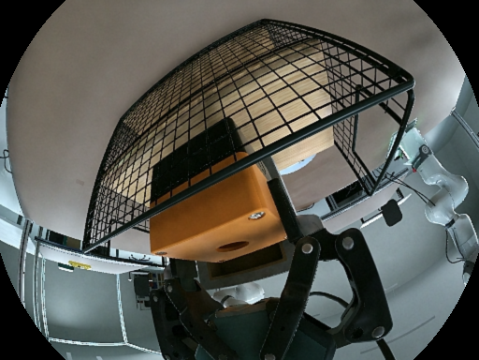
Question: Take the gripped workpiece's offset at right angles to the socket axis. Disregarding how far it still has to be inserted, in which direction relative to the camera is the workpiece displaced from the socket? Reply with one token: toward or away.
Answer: toward

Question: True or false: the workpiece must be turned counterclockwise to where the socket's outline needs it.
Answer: False

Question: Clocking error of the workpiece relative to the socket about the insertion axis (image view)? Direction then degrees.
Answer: CCW 1.7 deg

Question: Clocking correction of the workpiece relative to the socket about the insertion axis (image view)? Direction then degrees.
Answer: CW 1.7 deg

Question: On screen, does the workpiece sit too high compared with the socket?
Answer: Yes

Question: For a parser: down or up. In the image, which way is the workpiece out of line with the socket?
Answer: up
